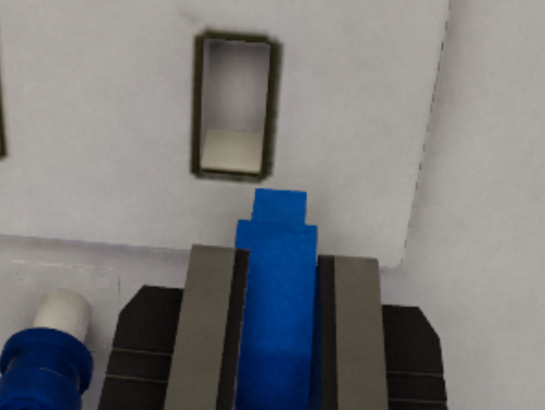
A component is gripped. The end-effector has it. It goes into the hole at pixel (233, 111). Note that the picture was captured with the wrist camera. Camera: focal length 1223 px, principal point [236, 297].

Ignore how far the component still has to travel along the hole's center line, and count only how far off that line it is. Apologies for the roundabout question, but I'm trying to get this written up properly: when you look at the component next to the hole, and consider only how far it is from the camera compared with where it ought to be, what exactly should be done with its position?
Move it closer to the camera
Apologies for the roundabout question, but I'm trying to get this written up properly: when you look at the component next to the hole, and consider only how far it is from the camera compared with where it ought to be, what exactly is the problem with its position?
It's too far from the camera
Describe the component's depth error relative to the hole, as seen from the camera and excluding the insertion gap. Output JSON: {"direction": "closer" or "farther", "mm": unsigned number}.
{"direction": "farther", "mm": 11}
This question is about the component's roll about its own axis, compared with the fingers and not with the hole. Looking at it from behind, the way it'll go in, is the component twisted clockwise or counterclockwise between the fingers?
counterclockwise
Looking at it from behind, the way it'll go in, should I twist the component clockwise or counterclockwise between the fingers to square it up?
clockwise
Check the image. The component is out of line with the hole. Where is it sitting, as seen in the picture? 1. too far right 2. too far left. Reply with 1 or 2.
1
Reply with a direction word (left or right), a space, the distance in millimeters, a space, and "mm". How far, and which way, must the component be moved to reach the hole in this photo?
left 8 mm
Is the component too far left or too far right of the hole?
right
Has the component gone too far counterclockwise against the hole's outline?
Yes
